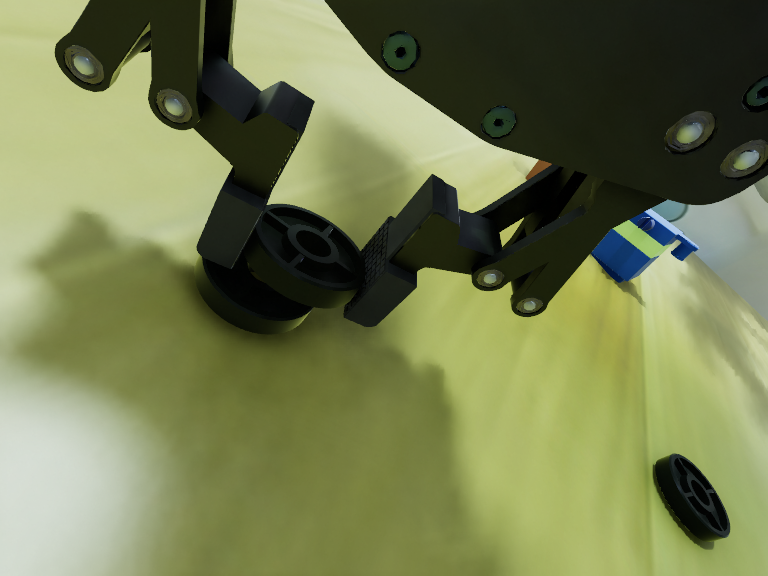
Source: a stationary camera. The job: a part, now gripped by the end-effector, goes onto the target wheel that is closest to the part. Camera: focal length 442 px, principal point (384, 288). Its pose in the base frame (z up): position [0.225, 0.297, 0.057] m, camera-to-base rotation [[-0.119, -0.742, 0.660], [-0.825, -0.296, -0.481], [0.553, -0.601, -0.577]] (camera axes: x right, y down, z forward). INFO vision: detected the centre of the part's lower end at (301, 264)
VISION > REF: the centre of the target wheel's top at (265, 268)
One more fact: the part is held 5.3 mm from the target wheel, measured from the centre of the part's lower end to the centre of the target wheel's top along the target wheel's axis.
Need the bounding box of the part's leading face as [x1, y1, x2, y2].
[240, 223, 354, 310]
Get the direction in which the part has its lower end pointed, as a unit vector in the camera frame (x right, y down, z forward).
[-0.54, 0.69, 0.49]
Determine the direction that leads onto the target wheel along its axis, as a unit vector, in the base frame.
[0.00, 0.00, -1.00]
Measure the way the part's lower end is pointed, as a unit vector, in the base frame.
[-0.12, 0.00, -0.99]
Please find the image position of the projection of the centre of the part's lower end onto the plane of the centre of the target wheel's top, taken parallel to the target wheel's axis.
(290, 278)
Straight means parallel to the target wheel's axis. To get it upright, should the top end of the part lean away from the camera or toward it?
toward
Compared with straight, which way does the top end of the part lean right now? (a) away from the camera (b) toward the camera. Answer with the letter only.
a
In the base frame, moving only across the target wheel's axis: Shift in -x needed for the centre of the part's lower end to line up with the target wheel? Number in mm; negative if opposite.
-1
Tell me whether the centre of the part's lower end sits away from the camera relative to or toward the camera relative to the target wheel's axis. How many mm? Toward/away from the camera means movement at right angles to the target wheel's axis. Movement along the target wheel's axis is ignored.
away, 2 mm
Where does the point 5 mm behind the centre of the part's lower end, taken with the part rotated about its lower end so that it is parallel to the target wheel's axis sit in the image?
(311, 249)
